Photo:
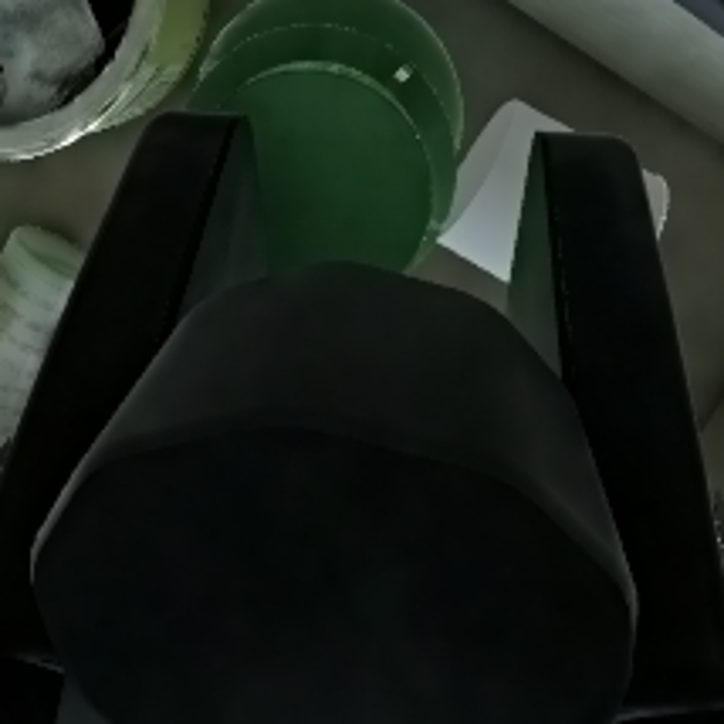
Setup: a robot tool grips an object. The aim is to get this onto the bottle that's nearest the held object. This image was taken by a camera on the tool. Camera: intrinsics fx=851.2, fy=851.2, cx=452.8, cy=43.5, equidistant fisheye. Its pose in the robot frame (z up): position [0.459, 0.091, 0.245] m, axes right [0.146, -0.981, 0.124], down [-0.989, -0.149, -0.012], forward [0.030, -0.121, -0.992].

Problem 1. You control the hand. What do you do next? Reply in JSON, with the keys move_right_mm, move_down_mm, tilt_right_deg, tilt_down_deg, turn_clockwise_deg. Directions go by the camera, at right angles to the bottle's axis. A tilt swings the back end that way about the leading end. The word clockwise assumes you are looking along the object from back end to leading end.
{"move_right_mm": -3.4, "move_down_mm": -9.3, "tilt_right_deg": 7, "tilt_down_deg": -6, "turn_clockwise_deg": 0}
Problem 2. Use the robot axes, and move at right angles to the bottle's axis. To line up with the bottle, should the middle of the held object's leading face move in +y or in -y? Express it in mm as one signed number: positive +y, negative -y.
+5
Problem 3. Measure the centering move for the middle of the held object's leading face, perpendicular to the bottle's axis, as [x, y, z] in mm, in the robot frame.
[8.7, 4.7, 0.0]
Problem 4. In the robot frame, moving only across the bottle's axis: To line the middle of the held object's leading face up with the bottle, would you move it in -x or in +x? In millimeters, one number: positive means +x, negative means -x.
+9
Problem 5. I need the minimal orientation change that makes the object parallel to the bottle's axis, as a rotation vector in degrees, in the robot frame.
[6, 7, 0]
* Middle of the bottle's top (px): x=306, y=195
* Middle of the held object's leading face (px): x=357, y=464
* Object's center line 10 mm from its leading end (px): x=333, y=595
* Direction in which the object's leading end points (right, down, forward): [0.00, -0.10, 1.00]
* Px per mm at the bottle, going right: 12.6
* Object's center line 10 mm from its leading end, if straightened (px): x=362, y=576
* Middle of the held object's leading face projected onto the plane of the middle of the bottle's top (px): x=351, y=308
